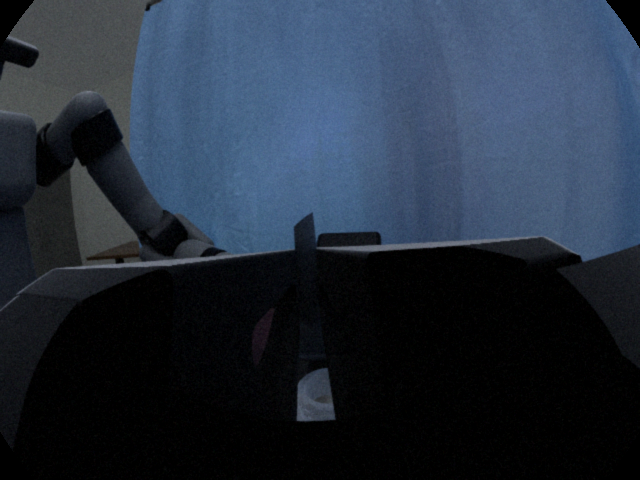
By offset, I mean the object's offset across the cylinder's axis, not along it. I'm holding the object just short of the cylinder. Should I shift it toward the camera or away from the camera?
I should shift it toward the camera.

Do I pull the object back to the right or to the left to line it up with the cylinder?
right
